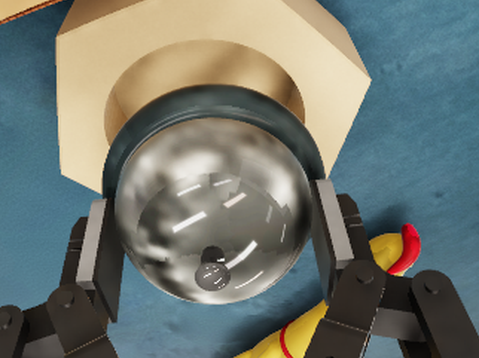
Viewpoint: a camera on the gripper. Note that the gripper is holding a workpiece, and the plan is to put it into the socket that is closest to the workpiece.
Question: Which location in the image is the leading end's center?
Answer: (213, 191)
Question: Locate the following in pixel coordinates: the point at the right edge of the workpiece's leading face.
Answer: (324, 189)
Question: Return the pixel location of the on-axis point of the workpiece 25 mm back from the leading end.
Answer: (213, 227)
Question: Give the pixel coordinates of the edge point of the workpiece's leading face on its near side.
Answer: (212, 82)
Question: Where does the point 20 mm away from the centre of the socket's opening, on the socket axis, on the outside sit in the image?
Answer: (205, 161)
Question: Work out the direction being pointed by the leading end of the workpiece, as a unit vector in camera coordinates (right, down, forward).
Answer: [-0.05, -0.48, 0.88]
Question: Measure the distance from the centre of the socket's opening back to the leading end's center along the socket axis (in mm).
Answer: 34.2 mm
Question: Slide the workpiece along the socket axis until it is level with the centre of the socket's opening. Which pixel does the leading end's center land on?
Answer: (211, 132)
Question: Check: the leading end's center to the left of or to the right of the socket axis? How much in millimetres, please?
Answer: right, 2.8 mm
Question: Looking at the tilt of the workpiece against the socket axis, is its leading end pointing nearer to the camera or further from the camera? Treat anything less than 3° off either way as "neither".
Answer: further
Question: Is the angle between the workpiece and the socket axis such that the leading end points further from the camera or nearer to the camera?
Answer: further
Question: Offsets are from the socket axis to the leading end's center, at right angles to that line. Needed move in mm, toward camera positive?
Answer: 2.2 mm
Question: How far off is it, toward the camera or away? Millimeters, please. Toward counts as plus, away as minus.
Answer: -2.2 mm
